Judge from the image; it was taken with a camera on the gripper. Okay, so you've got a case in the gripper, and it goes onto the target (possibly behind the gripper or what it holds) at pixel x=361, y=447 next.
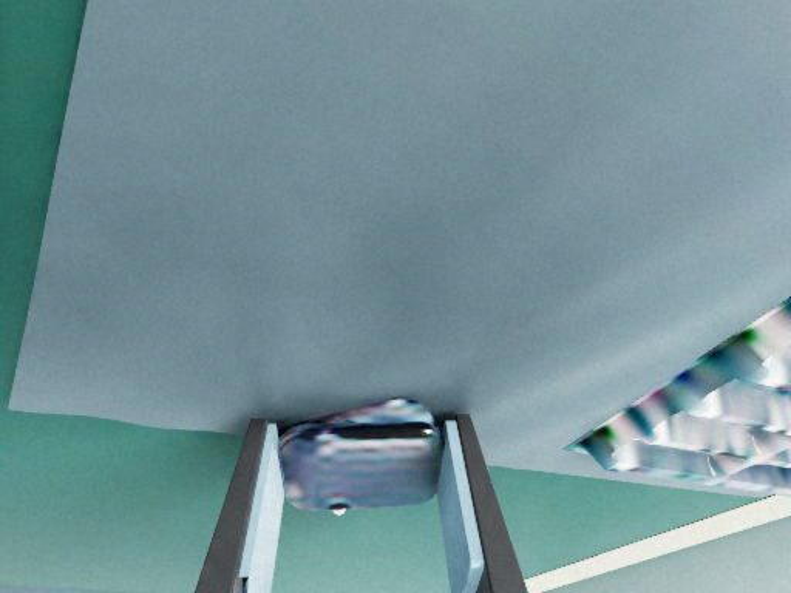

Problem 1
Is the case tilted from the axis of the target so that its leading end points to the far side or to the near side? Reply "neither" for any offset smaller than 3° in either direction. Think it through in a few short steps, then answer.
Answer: If it were straight, the case would be seen about 66° from end-on
It's seen about 55° from end-on
Its tail end leans 66 - 55 = 11° to the near side, so its leading end points to the far side
So: far side
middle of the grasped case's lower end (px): (362, 461)
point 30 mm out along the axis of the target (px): (364, 560)
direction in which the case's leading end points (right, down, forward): [-0.07, -0.59, 0.81]
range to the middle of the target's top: 14.7 cm
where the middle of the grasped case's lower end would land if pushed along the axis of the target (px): (361, 448)
